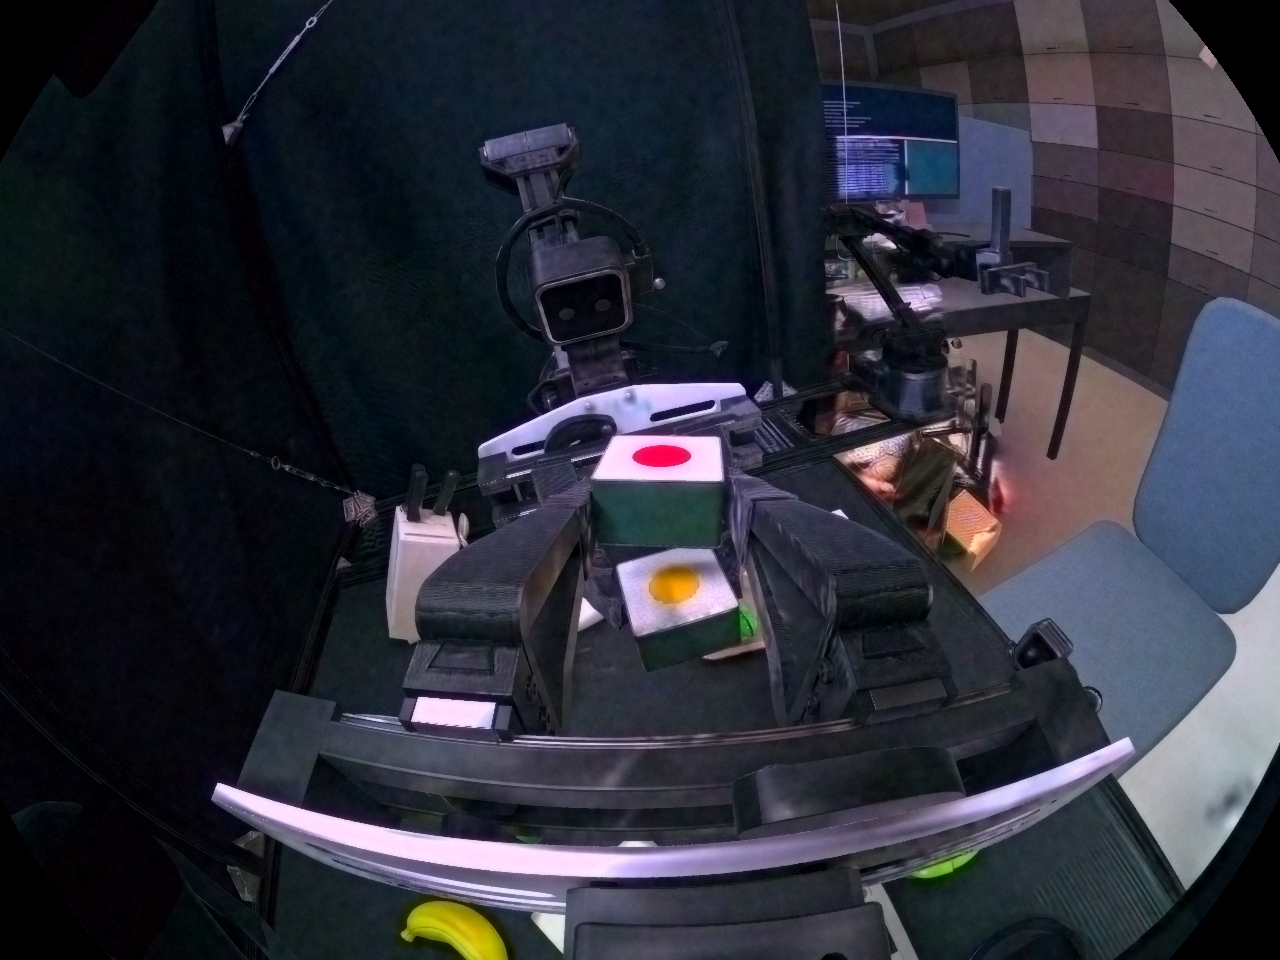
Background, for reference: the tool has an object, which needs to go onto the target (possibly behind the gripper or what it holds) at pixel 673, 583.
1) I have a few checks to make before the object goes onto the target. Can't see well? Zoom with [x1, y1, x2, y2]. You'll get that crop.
[500, 420, 780, 700]
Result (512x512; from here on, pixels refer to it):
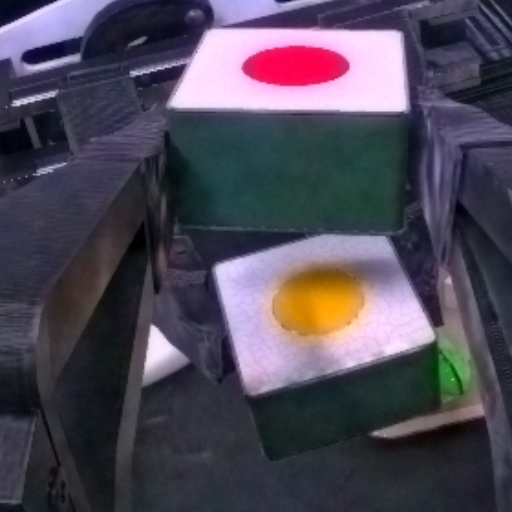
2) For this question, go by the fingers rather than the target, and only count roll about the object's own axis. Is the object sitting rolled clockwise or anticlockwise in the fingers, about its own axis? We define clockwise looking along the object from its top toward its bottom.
clockwise
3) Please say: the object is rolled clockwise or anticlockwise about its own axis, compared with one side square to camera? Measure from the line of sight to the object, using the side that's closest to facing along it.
clockwise
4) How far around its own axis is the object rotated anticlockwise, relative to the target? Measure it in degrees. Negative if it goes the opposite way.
-17.9
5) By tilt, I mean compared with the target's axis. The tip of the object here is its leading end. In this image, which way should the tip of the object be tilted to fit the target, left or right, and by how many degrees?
Right, 8.5 degrees
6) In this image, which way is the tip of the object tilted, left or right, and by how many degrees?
Left, 8.5 degrees
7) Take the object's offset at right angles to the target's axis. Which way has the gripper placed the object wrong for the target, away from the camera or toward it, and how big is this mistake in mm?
Away from the camera, 4 mm.
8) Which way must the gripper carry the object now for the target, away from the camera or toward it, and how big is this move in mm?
Toward the camera, 4 mm.
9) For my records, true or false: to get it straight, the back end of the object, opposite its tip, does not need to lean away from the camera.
True
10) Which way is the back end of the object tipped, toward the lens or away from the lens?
Away from the lens
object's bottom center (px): (297, 178)
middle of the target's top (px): (317, 299)
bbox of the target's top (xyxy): [207, 213, 443, 399]
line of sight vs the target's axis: 43.9°
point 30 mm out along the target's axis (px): (295, 181)
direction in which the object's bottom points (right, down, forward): [0.03, 0.91, 0.41]
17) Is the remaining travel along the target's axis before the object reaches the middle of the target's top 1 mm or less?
no
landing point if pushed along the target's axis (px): (317, 286)
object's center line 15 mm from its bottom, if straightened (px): (284, 110)
